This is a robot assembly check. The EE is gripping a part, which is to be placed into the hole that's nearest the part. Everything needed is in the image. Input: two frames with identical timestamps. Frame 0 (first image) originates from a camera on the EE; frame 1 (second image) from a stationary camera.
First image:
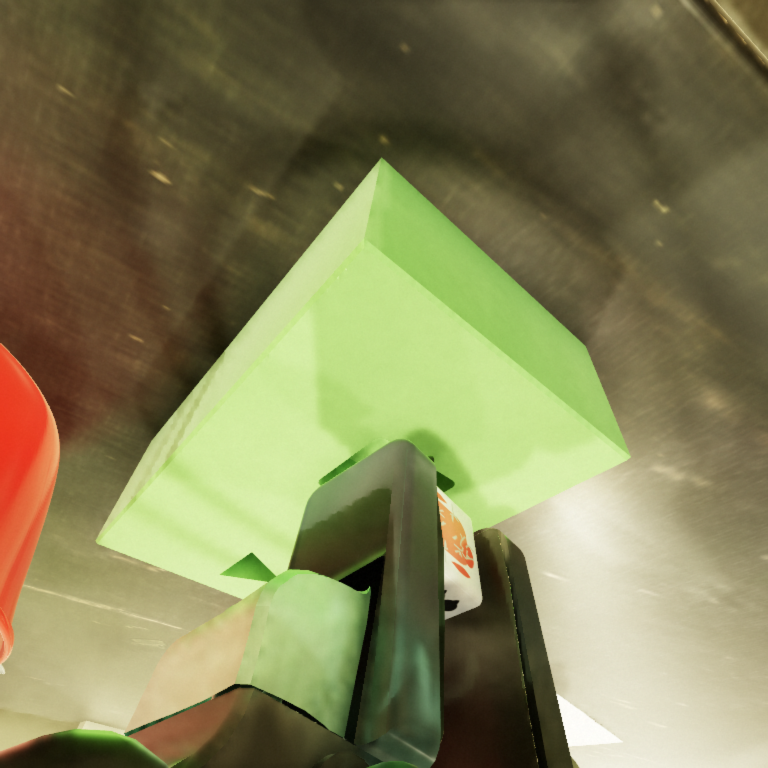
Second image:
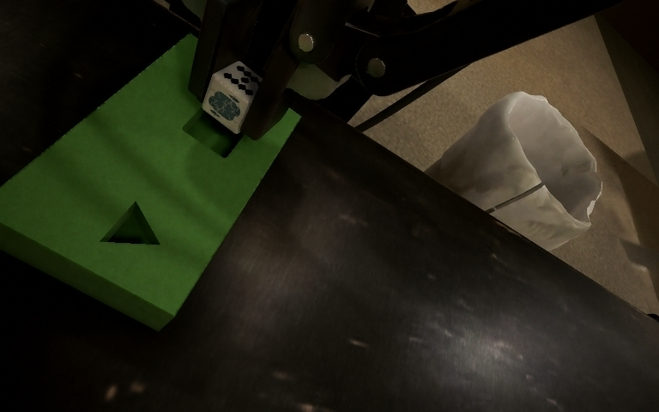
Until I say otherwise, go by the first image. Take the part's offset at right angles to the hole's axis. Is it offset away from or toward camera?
Toward
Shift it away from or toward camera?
Away
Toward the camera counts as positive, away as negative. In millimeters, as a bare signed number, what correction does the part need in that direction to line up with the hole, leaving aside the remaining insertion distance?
-2
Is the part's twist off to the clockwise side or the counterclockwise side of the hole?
clockwise
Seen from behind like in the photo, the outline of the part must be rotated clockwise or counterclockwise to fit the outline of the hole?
counterclockwise
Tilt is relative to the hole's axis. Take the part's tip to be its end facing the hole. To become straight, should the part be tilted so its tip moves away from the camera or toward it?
It should be tilted so its tip moves toward the camera.
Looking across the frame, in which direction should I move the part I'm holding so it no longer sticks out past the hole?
To the left.
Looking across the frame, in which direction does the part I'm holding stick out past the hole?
To the right.
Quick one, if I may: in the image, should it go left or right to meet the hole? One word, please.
left
